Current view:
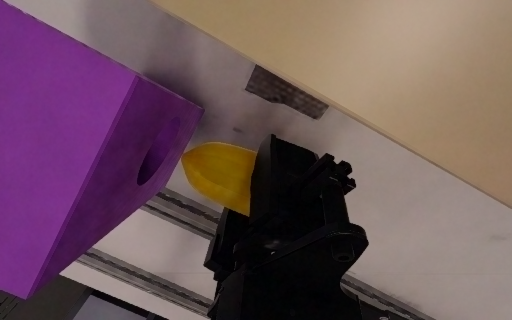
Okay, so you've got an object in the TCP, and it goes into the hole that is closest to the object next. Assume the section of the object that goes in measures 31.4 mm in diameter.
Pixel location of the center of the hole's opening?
(160, 150)

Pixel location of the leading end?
(181, 156)

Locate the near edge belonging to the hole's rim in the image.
(150, 146)

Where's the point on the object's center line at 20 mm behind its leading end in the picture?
(221, 171)

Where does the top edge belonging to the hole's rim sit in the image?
(179, 117)

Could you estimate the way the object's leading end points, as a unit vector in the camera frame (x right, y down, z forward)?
[-0.88, -0.36, -0.32]

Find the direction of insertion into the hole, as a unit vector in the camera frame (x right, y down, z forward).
[-0.87, -0.47, -0.13]

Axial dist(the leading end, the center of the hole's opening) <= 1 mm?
no

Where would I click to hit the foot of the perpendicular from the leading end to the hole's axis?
(178, 160)

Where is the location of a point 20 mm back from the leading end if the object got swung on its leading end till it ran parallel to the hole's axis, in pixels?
(220, 176)

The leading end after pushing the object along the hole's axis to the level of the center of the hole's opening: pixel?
(164, 147)

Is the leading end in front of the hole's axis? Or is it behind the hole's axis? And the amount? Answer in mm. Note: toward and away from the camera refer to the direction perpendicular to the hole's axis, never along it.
3.1 mm behind

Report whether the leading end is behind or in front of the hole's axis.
behind

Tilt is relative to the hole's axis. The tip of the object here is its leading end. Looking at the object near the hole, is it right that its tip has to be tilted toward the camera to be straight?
No

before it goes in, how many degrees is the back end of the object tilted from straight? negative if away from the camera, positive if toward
-10°

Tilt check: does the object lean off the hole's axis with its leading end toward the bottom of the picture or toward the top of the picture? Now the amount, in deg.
7° down

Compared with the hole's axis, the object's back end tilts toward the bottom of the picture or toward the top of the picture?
up

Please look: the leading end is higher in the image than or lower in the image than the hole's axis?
higher

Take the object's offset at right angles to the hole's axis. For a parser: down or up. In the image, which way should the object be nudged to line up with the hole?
down
